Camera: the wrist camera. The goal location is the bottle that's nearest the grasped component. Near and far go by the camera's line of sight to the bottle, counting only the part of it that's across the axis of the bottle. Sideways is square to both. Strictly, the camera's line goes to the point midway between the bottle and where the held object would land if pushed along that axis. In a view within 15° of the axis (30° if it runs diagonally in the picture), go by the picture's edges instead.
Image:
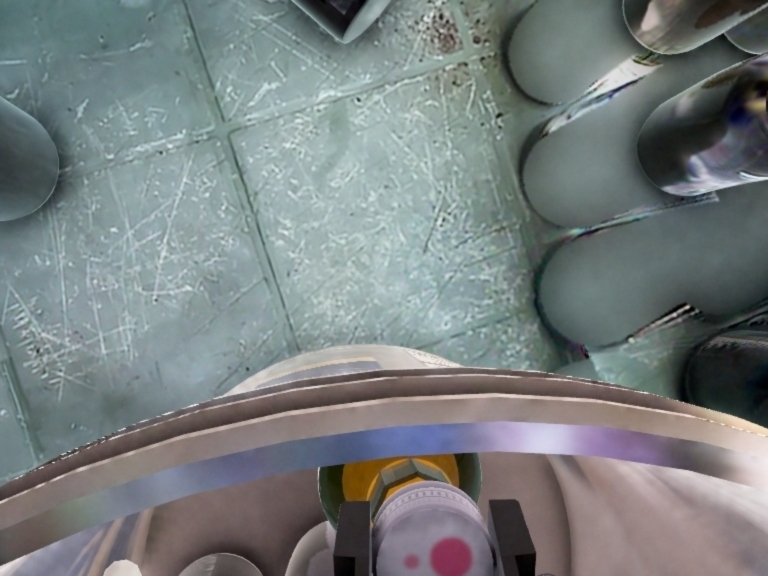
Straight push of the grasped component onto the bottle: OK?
No. Swing the grasped component's back end 5 deg to the right, pivoting on its leading end. Shift the grasped component 5.0 mm nearer to the camera. Then push it straight on.
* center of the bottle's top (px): (417, 518)
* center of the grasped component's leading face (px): (429, 538)
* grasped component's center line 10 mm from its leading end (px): (432, 553)
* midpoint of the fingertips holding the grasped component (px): (429, 529)
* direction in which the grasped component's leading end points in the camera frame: [-0.01, -0.01, 1.00]
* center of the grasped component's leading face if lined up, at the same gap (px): (418, 521)
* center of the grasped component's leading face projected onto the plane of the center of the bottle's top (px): (427, 534)
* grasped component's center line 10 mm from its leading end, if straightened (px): (435, 552)
